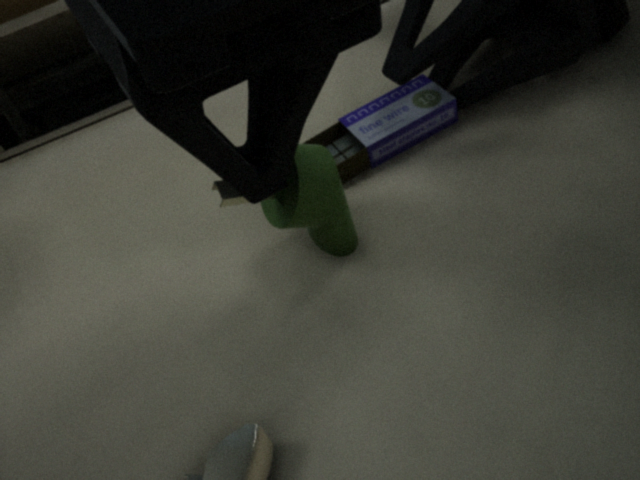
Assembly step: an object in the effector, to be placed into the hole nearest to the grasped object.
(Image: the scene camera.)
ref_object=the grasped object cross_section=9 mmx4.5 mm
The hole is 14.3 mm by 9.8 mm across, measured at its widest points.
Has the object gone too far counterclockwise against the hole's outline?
No

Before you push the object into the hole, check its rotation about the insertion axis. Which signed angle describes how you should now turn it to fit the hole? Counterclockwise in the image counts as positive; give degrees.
+17°

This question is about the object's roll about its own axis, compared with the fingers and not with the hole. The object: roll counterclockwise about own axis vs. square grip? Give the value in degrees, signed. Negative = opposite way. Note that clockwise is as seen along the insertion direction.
-14

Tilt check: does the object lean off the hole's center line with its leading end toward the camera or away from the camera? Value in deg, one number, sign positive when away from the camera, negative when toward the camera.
1
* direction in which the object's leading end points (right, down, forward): [0.83, -0.17, 0.53]
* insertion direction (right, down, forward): [0.84, -0.05, 0.53]
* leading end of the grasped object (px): (275, 185)

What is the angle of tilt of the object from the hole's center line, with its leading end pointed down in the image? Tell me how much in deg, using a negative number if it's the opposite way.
-7

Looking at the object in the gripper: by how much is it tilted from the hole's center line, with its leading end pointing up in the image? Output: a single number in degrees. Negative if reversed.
7
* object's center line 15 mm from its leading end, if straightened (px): (240, 185)
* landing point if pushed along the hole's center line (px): (281, 185)
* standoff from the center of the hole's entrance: 2.6 mm
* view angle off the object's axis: 61°
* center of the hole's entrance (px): (277, 186)

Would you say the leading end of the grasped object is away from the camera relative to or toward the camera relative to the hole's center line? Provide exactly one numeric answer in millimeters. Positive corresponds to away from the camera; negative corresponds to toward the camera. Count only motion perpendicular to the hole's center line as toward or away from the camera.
-2.9

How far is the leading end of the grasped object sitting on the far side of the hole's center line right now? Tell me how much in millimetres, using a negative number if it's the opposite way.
-2.9
